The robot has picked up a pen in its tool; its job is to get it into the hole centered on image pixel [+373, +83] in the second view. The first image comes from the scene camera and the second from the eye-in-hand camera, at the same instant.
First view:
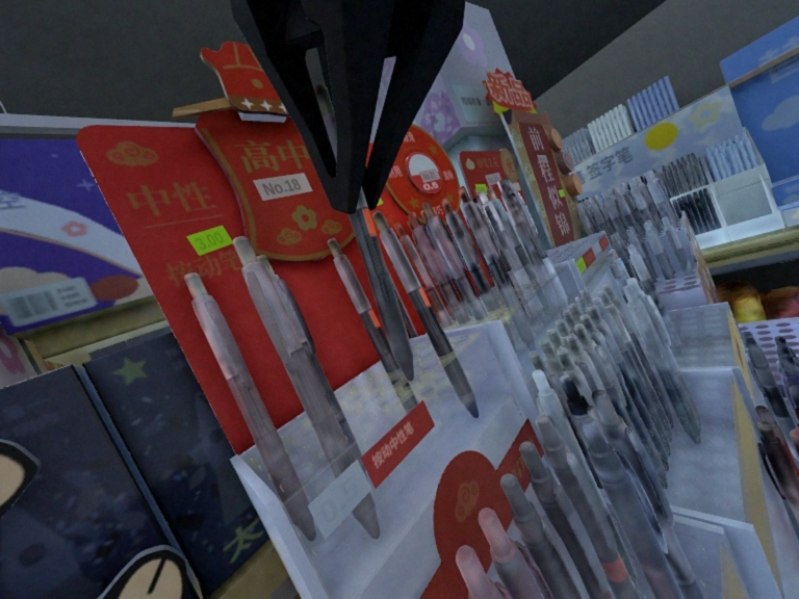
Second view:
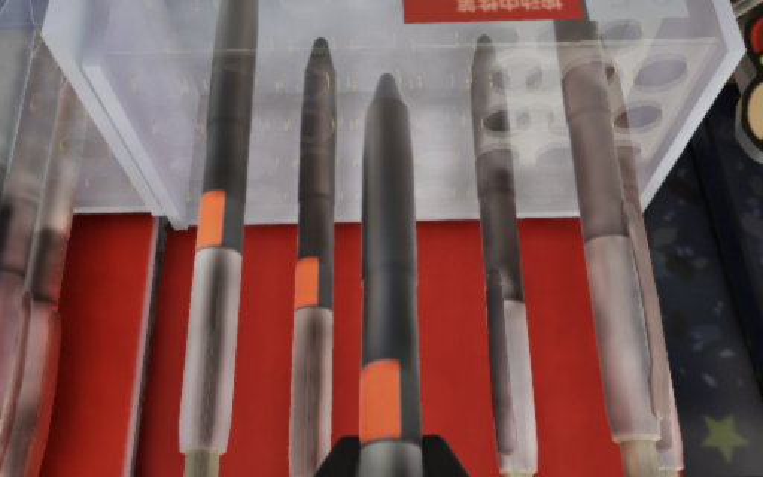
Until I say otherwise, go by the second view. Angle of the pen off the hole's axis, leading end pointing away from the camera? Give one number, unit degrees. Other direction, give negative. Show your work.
If it were straight, the pen would be seen about 49° from end-on
It's seen about 39° from end-on
Its tail end leans 49 - 39 = 10° toward the camera, so its leading end points away from the camera
Final answer: +10
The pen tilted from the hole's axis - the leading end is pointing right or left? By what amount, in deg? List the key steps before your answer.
Leading end at (387, 76)
50 mm back along its center line: (388, 247)
If it were straight, that would be at (393, 270)
The difference has a component of 4.6 px left
At about 5.13 px/mm, that's 4.6 / 5.13 = 0.9 mm
Its tail end leans asin(0.9 / 50) = 1° that way, so its leading end points right
Final answer: 1° right
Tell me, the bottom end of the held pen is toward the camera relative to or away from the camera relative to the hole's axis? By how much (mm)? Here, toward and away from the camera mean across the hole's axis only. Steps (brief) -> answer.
The second view: leading end at (387, 76), hole at (373, 83)
The first view: leading end at (411, 380), hole at (410, 381)
Let g be the gap along the axis, d the offset away from the second view's camera, and s the offset to the right in the second view
s ≈ 3.2 mm
In the second view it looks -1.5 mm out along the axis: 0.76 g + 0.65 d - 0.01 s = -1.5
In the first view it looks 0.5 mm across the axis (right is positive): -0.59 d - 0.81 s = 0.5
Solving: g = 2.6 mm, d = -5.2 mm
Final answer: 5.2 mm toward
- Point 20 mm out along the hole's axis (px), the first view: (395, 348)
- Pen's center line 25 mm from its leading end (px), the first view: (397, 336)
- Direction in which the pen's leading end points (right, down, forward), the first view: [0.29, 0.94, 0.18]
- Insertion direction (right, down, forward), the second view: [-0.02, -0.88, 0.47]
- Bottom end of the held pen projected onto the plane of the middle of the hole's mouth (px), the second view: (386, 68)
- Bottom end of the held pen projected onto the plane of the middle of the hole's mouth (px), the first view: (413, 384)
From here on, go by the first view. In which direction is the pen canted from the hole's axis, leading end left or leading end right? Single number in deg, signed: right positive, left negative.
-6
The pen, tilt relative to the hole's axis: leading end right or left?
Left
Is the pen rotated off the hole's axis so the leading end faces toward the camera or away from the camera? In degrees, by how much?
7° away
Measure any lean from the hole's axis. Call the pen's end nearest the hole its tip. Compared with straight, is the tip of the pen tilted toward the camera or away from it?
The tip is tilted 7° away from the camera.
